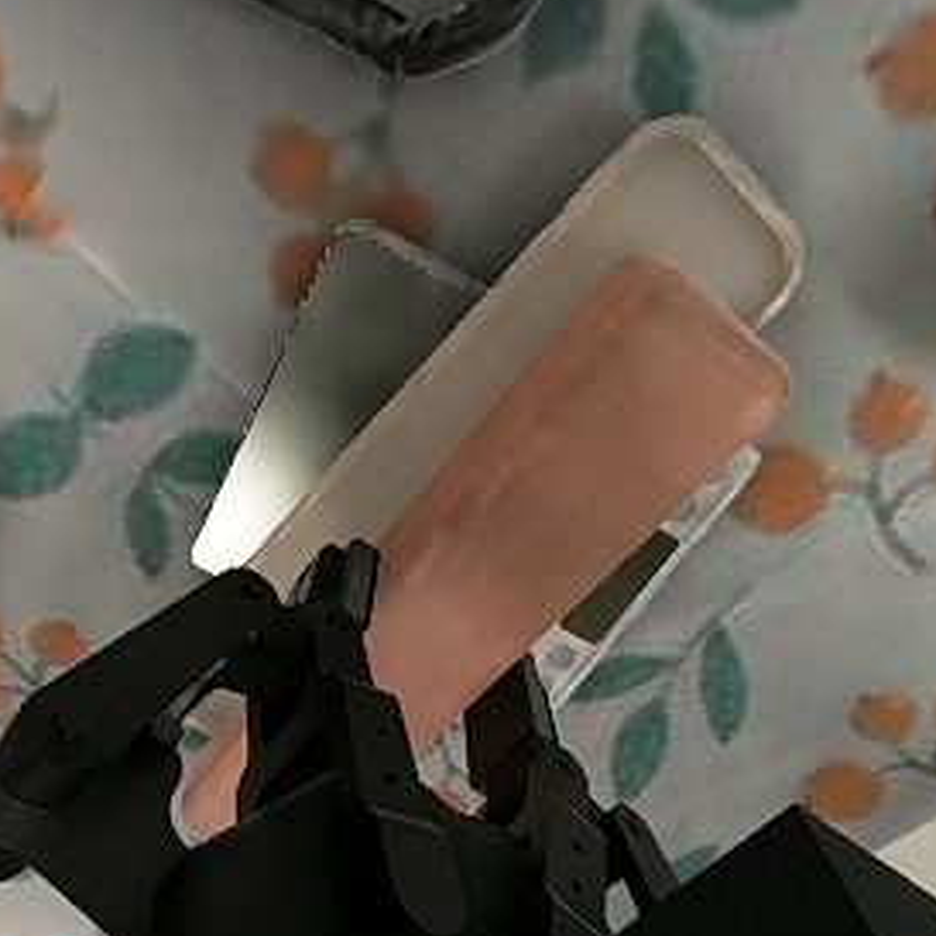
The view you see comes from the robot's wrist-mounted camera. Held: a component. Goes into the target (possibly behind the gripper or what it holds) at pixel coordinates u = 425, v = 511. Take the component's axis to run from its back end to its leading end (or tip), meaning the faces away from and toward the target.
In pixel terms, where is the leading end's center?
(429, 605)
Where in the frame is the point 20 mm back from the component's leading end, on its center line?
(426, 651)
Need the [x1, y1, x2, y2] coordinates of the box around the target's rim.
[145, 107, 812, 767]
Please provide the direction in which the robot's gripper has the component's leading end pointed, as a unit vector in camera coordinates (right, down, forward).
[0.06, -0.47, 0.88]
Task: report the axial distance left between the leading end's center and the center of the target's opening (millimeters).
4.4 mm
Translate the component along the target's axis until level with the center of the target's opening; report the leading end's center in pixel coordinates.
(429, 596)
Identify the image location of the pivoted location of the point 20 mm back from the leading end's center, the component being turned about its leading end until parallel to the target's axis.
(427, 650)
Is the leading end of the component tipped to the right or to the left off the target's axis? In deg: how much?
right, 1°
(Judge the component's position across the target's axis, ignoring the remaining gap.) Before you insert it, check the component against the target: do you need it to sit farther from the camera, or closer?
Closer
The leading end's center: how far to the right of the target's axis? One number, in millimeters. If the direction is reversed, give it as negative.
+1.7
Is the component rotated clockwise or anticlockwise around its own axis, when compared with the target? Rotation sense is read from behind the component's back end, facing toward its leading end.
anticlockwise
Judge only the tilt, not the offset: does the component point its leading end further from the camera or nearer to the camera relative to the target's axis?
nearer
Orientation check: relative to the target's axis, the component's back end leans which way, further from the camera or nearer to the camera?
further
